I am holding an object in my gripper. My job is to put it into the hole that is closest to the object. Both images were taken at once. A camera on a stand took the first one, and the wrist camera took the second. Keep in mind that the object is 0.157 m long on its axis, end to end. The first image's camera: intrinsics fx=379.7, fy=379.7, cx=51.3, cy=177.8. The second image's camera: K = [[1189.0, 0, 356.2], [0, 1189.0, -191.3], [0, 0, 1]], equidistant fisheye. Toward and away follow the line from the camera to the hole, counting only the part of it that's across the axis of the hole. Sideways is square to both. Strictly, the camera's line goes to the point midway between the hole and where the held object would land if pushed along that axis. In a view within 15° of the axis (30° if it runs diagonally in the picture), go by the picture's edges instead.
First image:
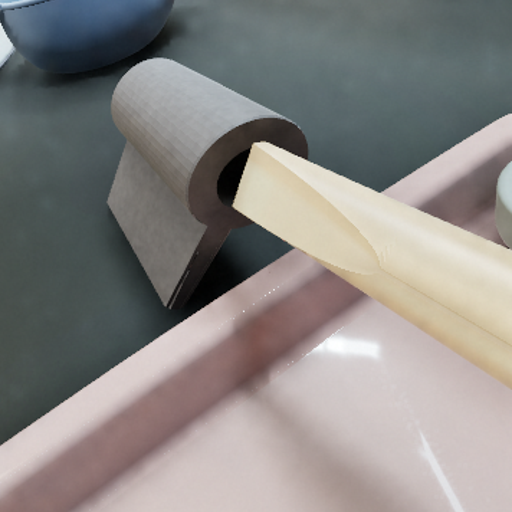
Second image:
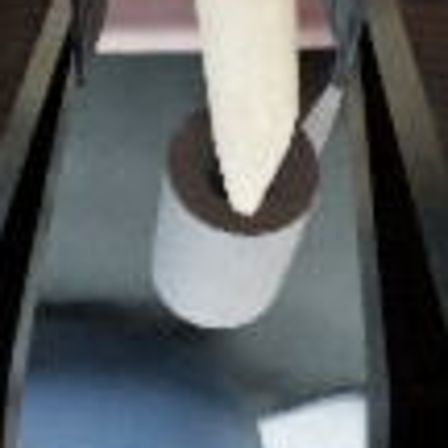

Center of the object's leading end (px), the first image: (247, 174)
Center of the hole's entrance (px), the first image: (248, 178)
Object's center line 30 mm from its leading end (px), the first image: (446, 282)
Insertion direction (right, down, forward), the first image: [-0.18, -0.49, 0.85]
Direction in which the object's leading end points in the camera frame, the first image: [-0.33, -0.42, 0.84]
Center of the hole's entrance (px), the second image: (244, 166)
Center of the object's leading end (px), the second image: (259, 179)
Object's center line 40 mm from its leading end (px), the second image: (249, 49)
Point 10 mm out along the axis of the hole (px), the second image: (251, 138)
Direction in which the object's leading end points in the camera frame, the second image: [-0.04, 0.68, 0.73]
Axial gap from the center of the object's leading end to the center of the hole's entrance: 3.3 mm
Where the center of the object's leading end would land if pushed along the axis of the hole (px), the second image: (257, 188)
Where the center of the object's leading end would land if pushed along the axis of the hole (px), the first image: (237, 166)
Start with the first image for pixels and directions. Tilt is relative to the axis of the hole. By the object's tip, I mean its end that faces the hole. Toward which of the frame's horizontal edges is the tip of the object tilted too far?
Toward the bottom edge
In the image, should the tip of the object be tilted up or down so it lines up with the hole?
up
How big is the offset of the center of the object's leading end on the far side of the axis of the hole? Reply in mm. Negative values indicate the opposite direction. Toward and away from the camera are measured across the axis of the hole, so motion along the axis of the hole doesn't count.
-4.3
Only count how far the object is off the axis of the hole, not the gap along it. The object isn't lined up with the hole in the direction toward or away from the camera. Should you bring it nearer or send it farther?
Farther
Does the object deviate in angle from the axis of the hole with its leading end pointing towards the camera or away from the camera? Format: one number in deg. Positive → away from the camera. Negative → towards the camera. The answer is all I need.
-5
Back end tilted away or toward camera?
away
